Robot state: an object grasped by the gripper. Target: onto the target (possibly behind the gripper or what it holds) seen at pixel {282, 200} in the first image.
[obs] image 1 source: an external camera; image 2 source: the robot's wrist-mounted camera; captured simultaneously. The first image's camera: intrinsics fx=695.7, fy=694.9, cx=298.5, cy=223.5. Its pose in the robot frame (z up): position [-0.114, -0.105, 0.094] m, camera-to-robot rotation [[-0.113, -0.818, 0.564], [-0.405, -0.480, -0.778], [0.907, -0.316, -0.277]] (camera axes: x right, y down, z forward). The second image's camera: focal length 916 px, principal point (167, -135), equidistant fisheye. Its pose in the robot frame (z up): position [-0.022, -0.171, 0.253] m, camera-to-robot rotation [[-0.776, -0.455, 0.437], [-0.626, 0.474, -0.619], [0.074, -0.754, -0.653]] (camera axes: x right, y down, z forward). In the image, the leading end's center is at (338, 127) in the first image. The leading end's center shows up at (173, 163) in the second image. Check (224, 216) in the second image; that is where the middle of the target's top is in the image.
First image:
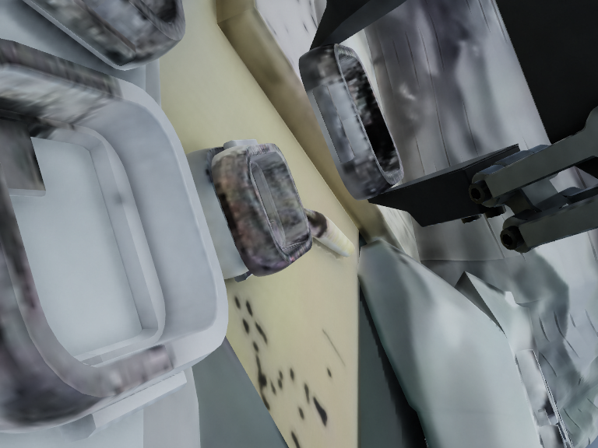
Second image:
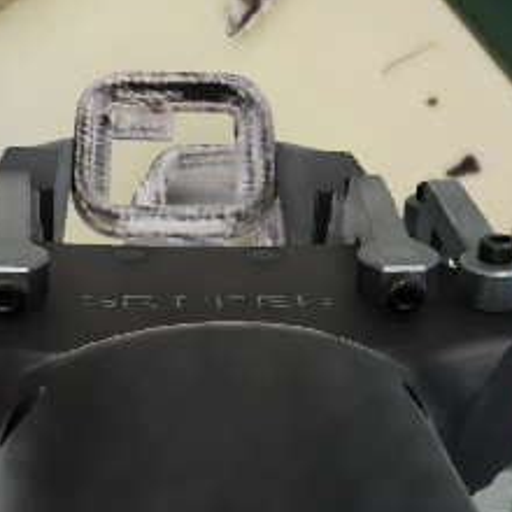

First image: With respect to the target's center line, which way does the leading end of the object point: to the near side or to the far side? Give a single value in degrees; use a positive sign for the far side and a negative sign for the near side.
4
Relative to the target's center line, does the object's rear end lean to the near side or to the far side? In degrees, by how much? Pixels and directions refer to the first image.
Near side, 4°
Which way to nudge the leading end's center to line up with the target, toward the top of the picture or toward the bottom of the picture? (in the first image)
Down
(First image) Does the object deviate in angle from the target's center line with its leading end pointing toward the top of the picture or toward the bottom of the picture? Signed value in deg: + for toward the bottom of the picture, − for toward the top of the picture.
2
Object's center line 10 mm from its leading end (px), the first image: (366, 115)
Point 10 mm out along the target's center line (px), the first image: (308, 190)
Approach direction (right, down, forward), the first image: [-0.91, 0.32, 0.28]
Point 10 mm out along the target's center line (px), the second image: (228, 199)
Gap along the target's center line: 0.027 m
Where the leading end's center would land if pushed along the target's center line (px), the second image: (165, 211)
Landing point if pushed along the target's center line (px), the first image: (266, 155)
